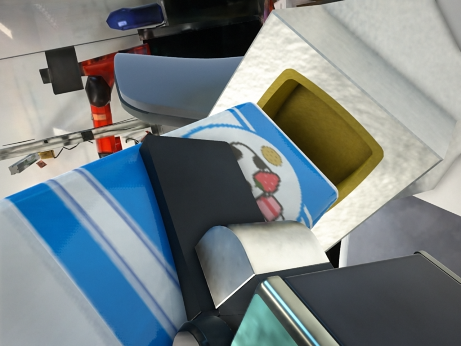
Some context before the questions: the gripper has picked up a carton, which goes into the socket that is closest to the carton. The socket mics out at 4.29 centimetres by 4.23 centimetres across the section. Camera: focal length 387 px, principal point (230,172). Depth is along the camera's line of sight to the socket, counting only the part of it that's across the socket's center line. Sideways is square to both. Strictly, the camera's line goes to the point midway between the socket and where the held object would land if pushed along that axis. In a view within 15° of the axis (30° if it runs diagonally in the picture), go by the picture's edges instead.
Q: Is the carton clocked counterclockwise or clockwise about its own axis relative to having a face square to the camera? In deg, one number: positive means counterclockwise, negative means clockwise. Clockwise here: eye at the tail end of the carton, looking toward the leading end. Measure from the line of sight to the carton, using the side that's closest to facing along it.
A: 8

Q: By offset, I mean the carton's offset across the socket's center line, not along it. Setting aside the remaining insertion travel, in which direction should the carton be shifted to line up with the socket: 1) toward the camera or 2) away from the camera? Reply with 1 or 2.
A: 1

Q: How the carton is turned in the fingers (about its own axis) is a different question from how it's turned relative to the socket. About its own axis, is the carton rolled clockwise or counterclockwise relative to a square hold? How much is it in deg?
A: Clockwise, 2°

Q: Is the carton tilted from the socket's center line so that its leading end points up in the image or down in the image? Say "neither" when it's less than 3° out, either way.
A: neither

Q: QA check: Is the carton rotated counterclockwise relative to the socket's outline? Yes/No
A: No
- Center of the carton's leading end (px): (261,180)
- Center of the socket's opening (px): (299,150)
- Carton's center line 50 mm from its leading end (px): (155,258)
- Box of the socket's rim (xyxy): [233, 70, 382, 221]
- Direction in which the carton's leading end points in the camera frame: [0.55, -0.35, 0.76]
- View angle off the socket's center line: 30°
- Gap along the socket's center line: 27 mm
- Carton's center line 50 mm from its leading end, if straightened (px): (159,262)
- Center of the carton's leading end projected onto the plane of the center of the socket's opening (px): (295,152)
